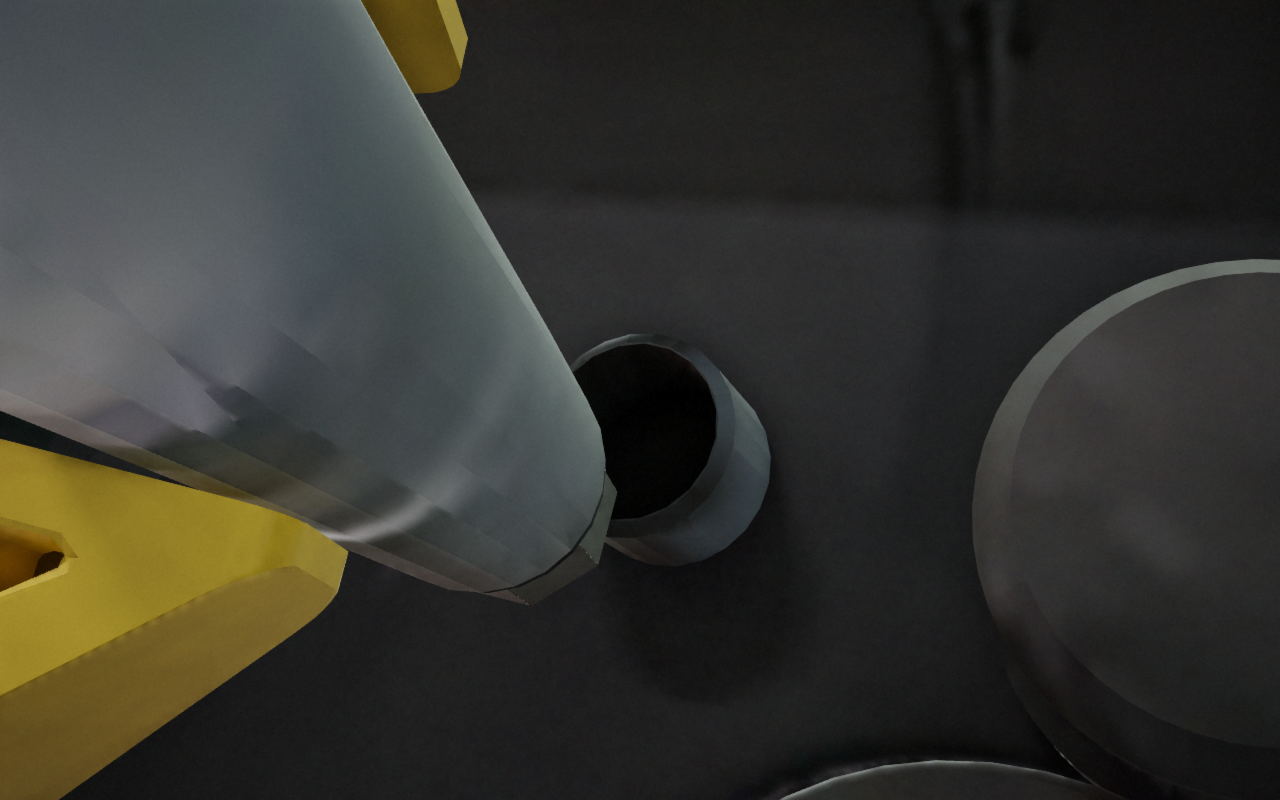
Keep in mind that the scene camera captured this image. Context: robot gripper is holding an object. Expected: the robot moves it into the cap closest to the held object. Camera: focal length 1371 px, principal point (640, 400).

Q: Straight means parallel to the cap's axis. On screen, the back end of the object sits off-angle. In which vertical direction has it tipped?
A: Down

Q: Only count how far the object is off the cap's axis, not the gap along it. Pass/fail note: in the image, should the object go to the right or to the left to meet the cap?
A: To the right

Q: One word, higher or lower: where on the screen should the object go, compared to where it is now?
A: higher

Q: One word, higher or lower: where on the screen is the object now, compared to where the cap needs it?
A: lower

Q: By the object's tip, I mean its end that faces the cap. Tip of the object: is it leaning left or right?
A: Left.

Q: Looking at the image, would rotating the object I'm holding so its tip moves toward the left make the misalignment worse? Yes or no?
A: Yes
